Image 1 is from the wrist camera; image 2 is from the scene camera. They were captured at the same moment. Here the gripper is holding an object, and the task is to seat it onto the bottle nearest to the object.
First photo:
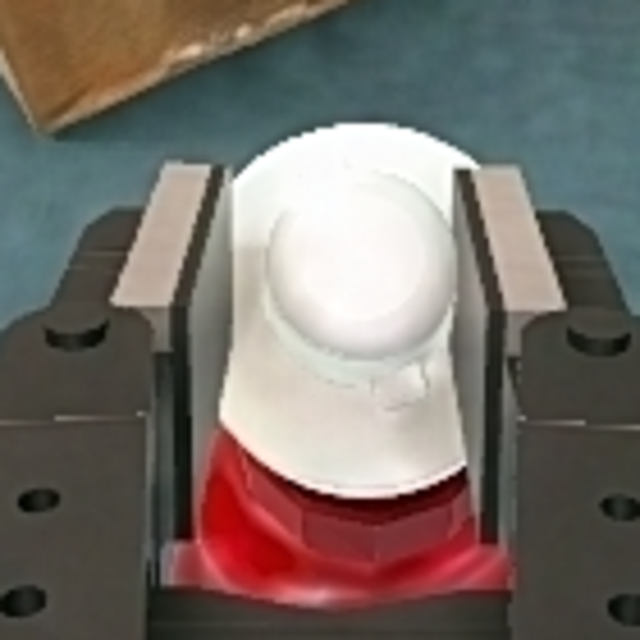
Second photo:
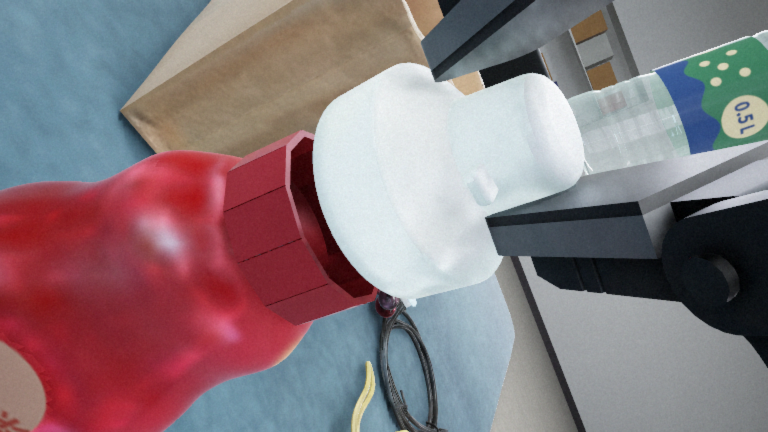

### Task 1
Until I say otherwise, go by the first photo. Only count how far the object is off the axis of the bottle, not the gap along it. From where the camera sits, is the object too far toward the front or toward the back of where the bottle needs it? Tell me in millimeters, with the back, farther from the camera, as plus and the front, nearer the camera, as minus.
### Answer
+4.0 mm
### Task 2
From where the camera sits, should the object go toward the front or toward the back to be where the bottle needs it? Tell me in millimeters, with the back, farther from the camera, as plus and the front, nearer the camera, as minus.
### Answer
-4.0 mm
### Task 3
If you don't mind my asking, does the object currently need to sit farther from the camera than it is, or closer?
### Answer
closer
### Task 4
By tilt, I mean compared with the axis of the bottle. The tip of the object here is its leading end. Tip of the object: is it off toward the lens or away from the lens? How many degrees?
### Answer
Away from the lens, 16°
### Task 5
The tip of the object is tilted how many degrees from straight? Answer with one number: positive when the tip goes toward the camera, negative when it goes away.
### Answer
-16°
